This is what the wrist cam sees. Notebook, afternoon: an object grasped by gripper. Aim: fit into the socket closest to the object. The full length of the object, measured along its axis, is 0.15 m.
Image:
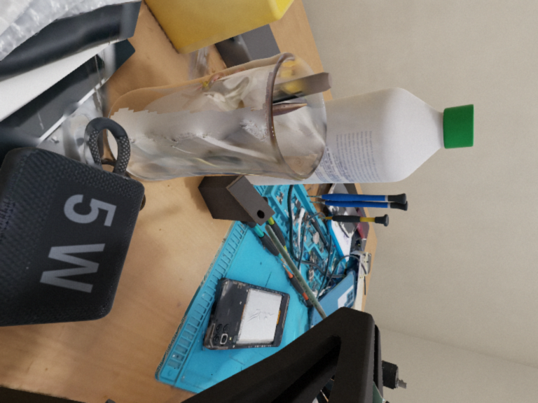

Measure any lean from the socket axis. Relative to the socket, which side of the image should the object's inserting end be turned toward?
Right
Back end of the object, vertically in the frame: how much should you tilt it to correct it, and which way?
14.1°, up
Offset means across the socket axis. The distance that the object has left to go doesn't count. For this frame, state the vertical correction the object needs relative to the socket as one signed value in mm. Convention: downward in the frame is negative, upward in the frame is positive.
+6.1 mm
